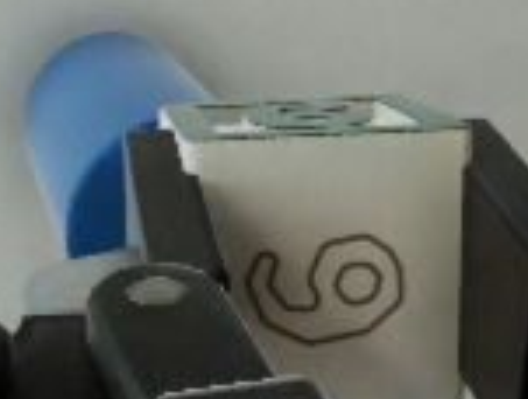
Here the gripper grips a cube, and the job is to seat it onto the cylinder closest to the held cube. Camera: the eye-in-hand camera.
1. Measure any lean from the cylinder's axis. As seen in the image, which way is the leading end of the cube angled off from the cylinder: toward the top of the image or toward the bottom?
bottom
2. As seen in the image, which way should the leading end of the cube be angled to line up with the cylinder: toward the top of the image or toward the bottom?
top
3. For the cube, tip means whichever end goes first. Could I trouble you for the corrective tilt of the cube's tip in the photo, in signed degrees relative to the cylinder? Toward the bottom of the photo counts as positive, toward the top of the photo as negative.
-6°
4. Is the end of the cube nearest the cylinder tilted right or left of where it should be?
right
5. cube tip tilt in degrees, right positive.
5
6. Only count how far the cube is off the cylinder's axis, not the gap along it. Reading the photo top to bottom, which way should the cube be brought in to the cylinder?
Toward the bottom
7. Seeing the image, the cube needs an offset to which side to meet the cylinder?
The left
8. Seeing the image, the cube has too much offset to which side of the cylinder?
The right
